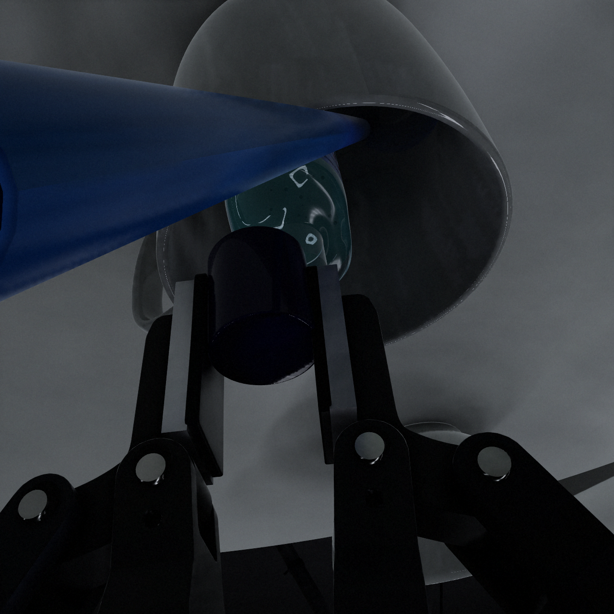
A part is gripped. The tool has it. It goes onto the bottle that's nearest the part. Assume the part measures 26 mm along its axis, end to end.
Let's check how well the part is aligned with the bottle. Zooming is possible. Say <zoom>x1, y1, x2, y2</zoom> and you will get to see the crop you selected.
<zoom>120, 90, 400, 370</zoom>
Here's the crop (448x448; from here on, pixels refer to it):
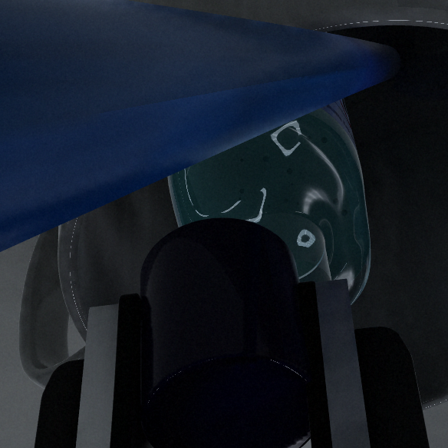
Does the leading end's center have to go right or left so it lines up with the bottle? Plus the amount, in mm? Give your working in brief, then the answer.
Leading end at (219, 277), bottle at (276, 249)
Gap along the axis ≈ 12.4 mm
Pushed straight on, it lands at (213, 220)
Its miss has a component of 59.2 px left
Scale that way ≈ 6.45 px/mm
Offset = 59.2 / 6.45 = 9.2 mm
Final answer: 9.2 mm right
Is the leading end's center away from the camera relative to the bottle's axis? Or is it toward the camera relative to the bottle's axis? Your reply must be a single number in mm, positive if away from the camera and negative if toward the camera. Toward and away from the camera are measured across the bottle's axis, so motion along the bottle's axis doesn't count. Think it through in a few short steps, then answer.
Leading end at (219, 277), bottle at (276, 249)
Gap along the axis ≈ 12.4 mm
Pushed straight on, it lands at (213, 220)
Its miss has a component of 36.7 px toward the camera
Scale that way ≈ 4.76 px/mm
Offset = 36.7 / 4.76 = 7.7 mm
Final answer: -7.7
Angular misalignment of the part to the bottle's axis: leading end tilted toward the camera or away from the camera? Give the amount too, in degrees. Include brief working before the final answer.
If it were straight, the part would be seen about 45° from end-on
It's seen about 42° from end-on
Its tail end leans 45 - 42 = 3° toward the camera, so its leading end points away from the camera
Final answer: 3 degrees away
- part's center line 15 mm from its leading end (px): (227, 353)
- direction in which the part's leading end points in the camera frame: [-0.13, -0.72, 0.68]
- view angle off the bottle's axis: 44 degrees
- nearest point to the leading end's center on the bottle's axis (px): (285, 306)
